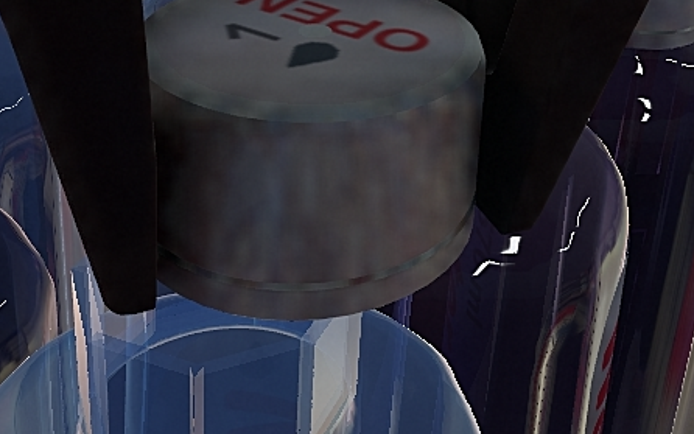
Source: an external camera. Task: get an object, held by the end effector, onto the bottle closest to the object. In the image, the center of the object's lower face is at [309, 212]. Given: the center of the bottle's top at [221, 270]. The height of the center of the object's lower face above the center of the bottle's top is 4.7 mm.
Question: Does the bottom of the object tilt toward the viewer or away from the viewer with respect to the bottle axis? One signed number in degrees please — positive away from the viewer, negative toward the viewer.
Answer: -1.3
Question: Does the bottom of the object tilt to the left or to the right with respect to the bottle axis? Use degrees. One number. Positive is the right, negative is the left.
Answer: 0.5
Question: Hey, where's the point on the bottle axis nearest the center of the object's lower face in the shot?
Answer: [221, 229]
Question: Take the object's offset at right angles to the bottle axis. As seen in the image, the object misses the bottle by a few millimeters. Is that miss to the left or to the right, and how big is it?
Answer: To the right, 8.0 mm
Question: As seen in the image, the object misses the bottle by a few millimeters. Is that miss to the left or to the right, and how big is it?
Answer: To the right, 8.0 mm
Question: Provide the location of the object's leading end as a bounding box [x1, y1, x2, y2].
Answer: [132, 128, 472, 324]
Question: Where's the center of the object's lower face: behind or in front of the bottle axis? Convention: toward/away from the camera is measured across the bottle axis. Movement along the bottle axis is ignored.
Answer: Behind
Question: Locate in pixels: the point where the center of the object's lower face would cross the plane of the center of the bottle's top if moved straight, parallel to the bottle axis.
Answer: [307, 251]
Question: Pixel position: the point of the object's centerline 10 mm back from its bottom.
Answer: [312, 122]
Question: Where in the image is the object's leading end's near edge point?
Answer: [313, 324]
